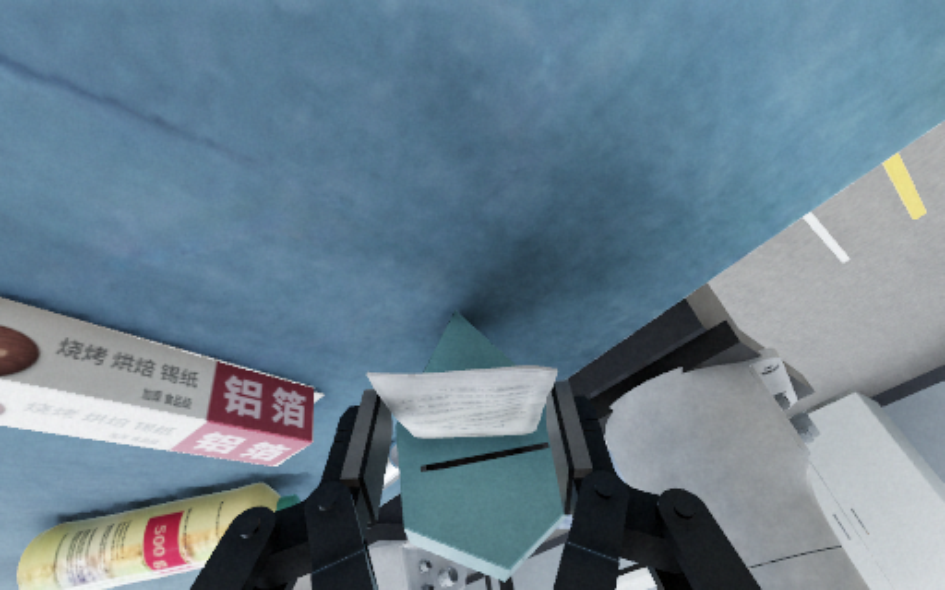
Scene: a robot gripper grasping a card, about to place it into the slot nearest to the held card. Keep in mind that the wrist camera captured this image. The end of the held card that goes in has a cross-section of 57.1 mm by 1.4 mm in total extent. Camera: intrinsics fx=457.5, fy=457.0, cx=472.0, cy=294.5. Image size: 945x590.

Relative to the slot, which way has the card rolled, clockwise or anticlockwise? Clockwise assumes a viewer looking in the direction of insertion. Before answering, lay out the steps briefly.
Across its leading end, its midline runs from [425, 437] to [524, 433]
Matched to the slot, that would run from [425, 445] to [523, 425]
So it's rolled about 9° clockwise
Final answer: clockwise
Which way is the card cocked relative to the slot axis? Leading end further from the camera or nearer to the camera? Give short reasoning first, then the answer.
Leading end at [474, 435]
50 mm back along its center line: [469, 410]
If it were straight, that would be at [475, 384]
The difference has a component of 24.8 px nearer to the camera
At about 2.35 px/mm, that's 24.8 / 2.35 = 10.6 mm
Its tail end leans asin(10.6 / 50) = 12° that way, so its leading end points further from the camera
Final answer: further
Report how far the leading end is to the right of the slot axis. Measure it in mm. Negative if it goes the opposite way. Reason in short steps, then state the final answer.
Leading end at [474, 435], slot at [485, 457]
Gap along the axis ≈ 13.2 mm
Pushed straight in, it lands at [474, 446]
Its miss has a component of 12.1 px to the left
Scale that way ≈ 2.01 px/mm
Offset = 12.1 / 2.01 = 6.0 mm
Final answer: -6.0
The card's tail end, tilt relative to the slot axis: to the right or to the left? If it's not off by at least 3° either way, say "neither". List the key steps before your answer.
Leading end at [474, 435]
50 mm back along its center line: [469, 410]
If it were straight, that would be at [475, 384]
The difference has a component of 5.1 px to the left
At about 2.57 px/mm, that's 5.1 / 2.57 = 2.0 mm
Its tail end leans asin(2.0 / 50) = 2° that way, so its leading end points to the right
Final answer: neither
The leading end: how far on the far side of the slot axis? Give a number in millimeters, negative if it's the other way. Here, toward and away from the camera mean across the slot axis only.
5.3
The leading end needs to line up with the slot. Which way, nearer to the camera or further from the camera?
nearer
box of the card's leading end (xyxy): [424, 432, 524, 438]
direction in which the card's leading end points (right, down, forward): [0.05, 0.46, 0.89]
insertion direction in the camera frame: [-0.01, 0.64, 0.77]
